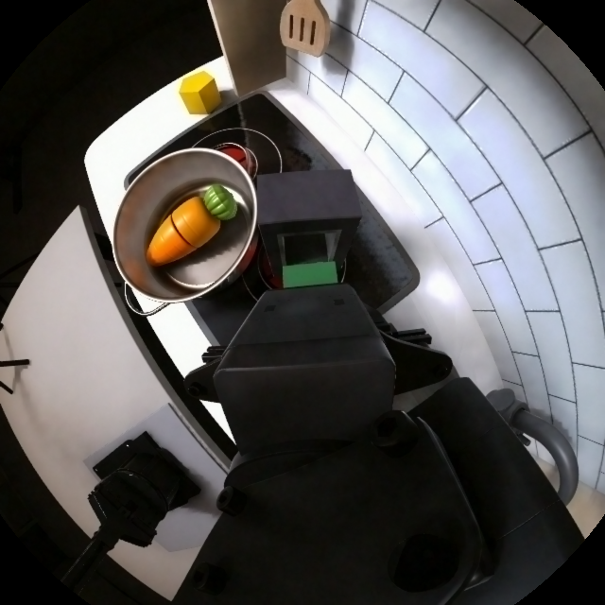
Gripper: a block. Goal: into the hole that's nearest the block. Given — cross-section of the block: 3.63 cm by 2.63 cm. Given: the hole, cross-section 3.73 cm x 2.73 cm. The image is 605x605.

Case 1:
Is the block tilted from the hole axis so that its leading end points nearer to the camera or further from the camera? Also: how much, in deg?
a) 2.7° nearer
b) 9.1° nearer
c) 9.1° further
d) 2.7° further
c

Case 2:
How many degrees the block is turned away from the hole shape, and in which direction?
4.8° counterclockwise

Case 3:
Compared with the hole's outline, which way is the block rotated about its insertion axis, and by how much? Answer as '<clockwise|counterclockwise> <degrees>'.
counterclockwise 4.8

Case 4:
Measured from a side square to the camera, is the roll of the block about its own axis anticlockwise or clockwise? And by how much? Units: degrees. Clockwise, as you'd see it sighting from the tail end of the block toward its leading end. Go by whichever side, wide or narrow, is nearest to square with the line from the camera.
anticlockwise, 1.2°

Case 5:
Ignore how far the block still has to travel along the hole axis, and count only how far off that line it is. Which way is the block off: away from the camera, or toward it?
away
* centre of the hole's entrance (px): (308, 250)
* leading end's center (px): (311, 280)
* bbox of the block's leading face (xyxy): [282, 260, 335, 295]
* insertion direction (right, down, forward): [-0.10, -0.97, 0.23]
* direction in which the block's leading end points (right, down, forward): [-0.06, -0.92, 0.38]
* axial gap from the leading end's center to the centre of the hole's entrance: 16.2 mm
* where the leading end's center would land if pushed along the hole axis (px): (308, 253)
